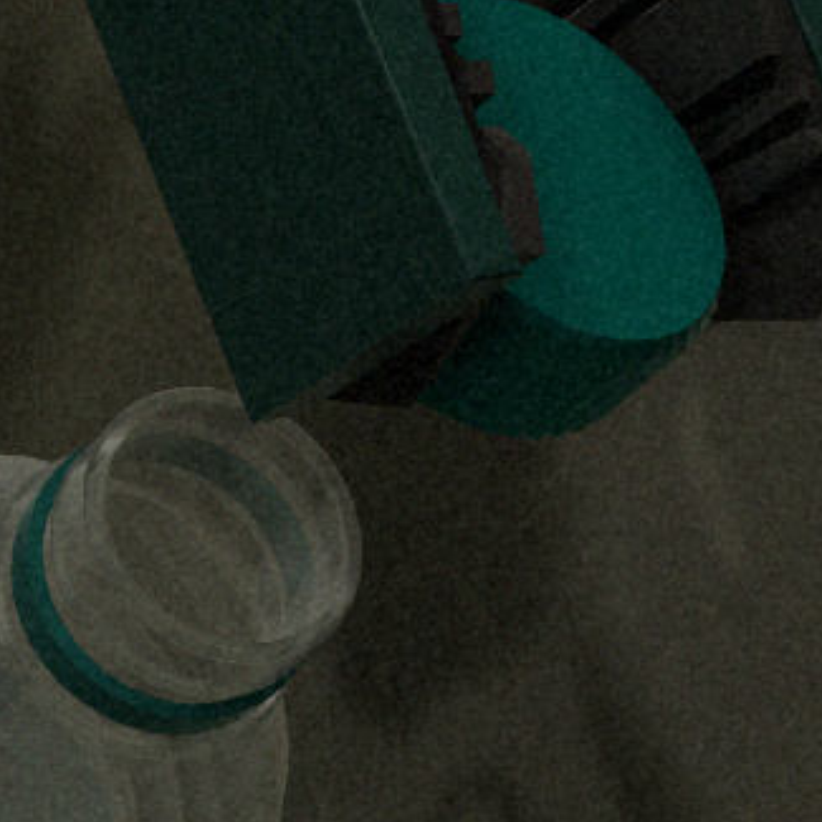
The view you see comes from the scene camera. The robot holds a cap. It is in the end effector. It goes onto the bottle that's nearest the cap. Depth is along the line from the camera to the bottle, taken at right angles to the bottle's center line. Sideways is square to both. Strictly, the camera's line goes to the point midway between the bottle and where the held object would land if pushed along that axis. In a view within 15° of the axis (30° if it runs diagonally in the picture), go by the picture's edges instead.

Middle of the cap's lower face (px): (471, 250)
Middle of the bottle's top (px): (233, 515)
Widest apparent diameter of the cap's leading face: 427 px
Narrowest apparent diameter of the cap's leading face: 279 px
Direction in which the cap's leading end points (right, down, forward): [-0.57, 0.51, 0.64]
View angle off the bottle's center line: 38°
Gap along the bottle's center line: 42.3 mm
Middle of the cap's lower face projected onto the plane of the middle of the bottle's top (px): (221, 499)
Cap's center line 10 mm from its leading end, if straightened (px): (547, 174)
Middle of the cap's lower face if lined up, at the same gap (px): (486, 269)
